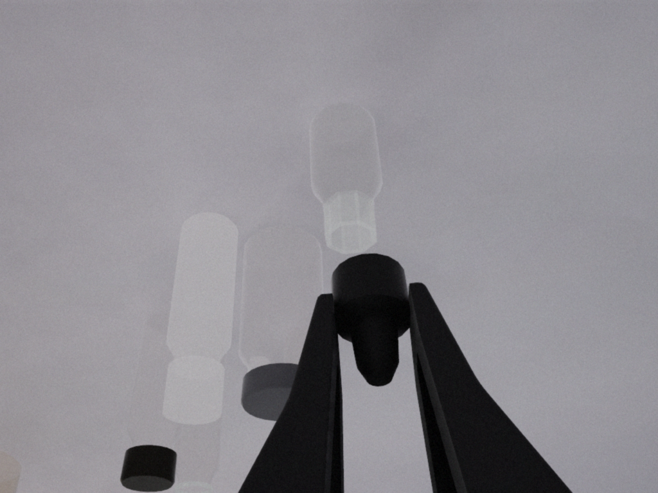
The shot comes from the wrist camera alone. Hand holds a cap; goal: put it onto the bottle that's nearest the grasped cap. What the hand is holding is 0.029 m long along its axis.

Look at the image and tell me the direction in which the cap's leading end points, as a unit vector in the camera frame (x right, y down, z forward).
[-0.02, -0.69, 0.73]
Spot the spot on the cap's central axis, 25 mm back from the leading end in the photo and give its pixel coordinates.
[376, 363]
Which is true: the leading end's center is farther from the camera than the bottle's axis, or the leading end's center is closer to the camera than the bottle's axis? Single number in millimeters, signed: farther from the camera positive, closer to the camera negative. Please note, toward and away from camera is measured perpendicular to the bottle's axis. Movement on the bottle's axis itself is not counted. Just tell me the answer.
0.4
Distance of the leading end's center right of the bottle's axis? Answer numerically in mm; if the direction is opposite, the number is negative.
3.5
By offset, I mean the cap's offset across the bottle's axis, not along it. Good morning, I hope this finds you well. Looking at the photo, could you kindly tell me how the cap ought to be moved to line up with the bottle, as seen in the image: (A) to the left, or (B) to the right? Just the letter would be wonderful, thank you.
A
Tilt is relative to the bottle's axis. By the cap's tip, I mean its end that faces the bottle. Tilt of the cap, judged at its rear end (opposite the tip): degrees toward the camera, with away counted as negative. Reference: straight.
8°
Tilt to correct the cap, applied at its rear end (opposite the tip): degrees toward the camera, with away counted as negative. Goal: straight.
-8°
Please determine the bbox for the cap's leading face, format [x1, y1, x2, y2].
[330, 253, 405, 304]
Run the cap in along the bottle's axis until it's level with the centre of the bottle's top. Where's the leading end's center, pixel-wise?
[364, 238]
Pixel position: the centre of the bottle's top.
[350, 238]
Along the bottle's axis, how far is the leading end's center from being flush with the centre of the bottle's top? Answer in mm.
13.2 mm
